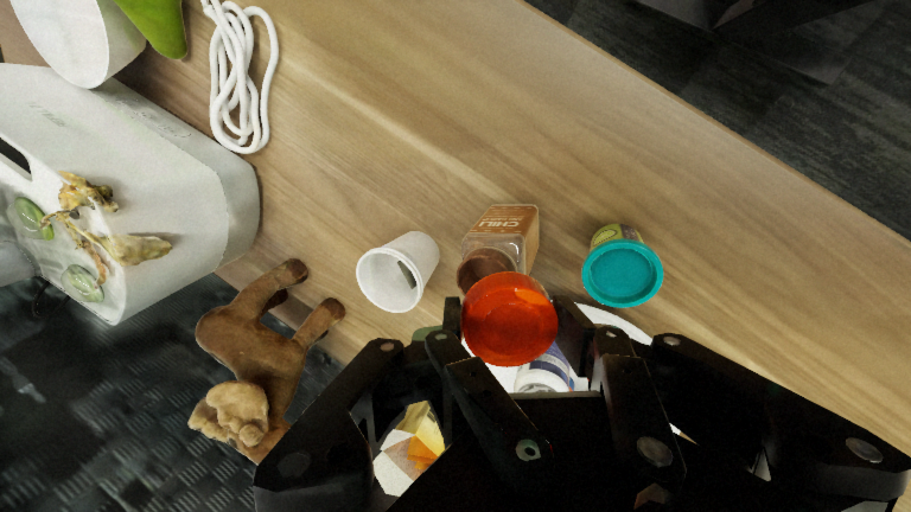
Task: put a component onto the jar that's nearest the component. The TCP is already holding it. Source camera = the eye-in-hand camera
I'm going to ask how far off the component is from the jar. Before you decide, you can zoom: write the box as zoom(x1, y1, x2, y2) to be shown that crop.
zoom(400, 150, 660, 410)
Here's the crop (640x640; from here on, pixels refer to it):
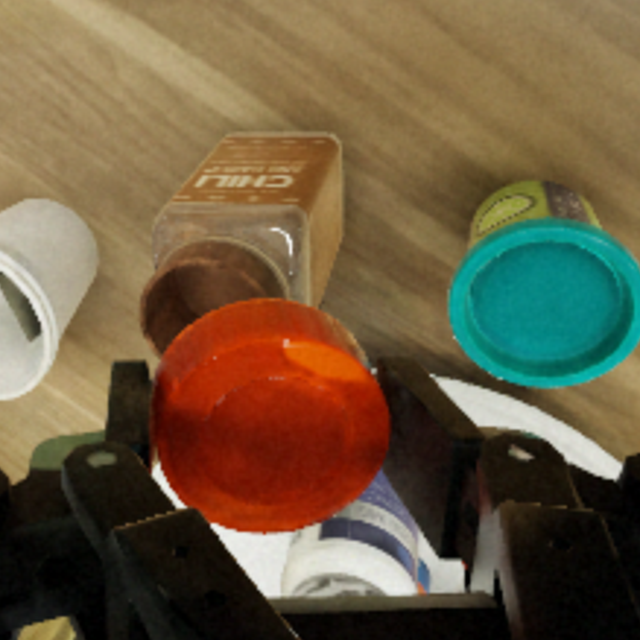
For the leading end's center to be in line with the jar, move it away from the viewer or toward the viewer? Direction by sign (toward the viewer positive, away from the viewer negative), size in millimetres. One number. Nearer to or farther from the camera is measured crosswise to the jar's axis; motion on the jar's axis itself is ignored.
-16.6
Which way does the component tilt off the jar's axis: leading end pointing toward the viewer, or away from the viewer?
away
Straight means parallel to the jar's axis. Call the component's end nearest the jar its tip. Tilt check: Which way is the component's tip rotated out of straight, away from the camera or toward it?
The tip is rotated 11° away from the camera.
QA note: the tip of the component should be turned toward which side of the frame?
Right
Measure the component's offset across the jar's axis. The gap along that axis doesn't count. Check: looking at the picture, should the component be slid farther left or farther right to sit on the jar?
Farther left
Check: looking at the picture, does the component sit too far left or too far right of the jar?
Too far right
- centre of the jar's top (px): (206, 324)
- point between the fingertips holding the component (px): (257, 397)
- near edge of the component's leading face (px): (300, 301)
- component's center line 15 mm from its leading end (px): (274, 441)
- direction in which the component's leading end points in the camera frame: [-0.04, -0.38, 0.92]
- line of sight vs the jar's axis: 33°
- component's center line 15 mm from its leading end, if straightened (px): (243, 443)
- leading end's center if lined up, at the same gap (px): (155, 418)
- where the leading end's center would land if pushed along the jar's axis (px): (296, 302)
